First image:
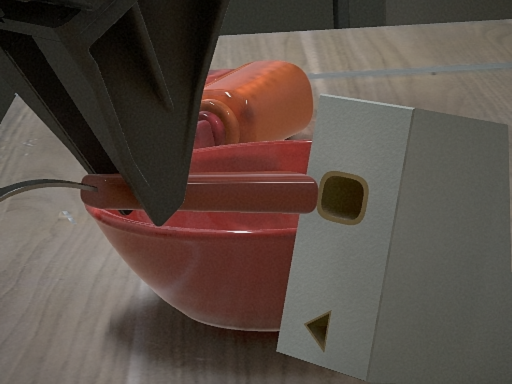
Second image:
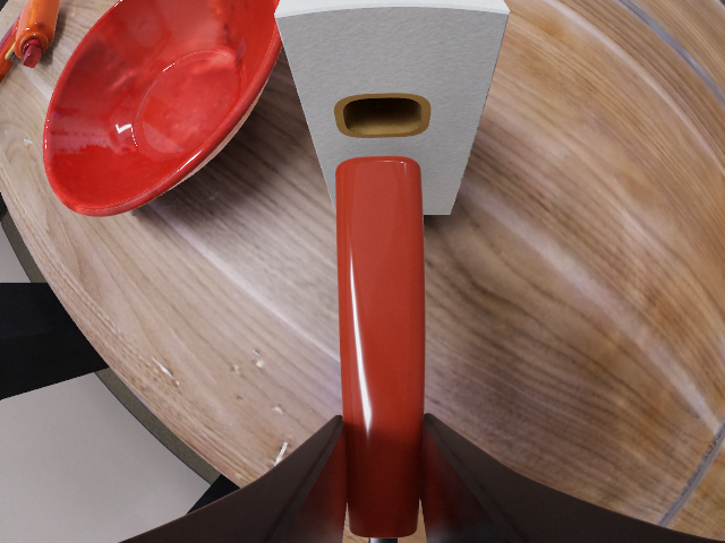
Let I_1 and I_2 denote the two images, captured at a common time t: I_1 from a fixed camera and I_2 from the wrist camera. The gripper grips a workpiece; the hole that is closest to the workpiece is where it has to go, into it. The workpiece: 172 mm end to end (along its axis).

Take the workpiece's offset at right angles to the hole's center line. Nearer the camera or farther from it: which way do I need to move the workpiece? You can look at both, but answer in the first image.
Nearer the camera.
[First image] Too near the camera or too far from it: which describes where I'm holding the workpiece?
Too far from it.
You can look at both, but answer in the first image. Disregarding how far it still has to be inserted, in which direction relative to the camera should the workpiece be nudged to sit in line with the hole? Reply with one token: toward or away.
toward
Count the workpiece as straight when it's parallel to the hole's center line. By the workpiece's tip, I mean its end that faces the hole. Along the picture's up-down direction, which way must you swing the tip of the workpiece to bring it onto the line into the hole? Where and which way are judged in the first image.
Downward
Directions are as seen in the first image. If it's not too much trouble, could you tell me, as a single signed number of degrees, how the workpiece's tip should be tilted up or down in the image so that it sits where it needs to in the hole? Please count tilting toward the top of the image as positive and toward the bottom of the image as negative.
-6°
